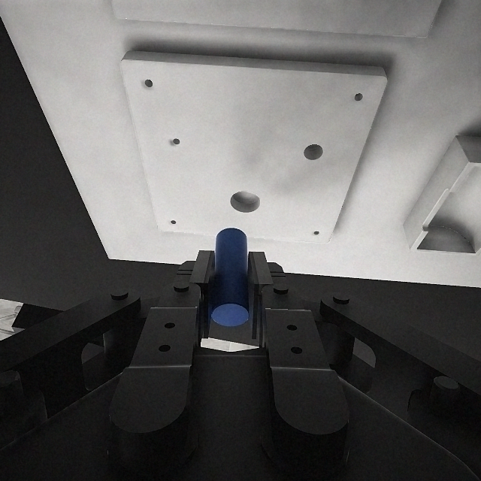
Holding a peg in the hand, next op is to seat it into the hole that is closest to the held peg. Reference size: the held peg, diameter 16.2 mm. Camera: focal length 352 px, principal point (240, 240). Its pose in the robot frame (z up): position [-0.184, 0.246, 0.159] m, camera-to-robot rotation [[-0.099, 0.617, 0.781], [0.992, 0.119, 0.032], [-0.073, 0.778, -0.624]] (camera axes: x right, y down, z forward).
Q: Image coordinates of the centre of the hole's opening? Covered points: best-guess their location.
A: (245, 202)
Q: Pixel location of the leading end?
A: (231, 239)
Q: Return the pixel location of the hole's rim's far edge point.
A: (244, 212)
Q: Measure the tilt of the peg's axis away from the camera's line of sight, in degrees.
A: 40
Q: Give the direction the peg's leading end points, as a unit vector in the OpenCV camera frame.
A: [-0.01, -0.65, 0.76]
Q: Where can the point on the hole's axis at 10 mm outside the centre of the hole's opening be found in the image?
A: (244, 214)
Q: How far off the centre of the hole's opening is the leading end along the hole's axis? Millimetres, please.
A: 29 mm
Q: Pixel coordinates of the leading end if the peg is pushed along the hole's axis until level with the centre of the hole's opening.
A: (236, 199)
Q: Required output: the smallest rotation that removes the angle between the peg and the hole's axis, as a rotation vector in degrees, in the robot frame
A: [4, 11, 0]
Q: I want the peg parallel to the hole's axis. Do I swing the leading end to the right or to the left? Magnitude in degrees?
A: 4° right
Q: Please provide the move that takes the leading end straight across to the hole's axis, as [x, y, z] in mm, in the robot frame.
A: [1.3, 5.5, 0.0]
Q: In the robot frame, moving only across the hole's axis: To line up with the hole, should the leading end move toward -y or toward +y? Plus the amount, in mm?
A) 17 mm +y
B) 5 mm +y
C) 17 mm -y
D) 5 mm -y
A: B
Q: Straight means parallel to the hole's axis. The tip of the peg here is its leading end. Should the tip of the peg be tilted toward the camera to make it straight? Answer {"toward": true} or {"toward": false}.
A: {"toward": true}
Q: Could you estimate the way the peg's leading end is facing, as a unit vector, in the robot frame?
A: [0.19, -0.06, -0.98]
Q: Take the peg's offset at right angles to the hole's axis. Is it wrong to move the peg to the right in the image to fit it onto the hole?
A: No
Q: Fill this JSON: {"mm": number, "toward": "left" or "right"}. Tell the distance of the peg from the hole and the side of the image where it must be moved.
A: {"mm": 5, "toward": "right"}
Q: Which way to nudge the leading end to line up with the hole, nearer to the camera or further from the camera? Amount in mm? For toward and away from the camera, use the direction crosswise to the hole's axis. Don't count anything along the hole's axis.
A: 1 mm further
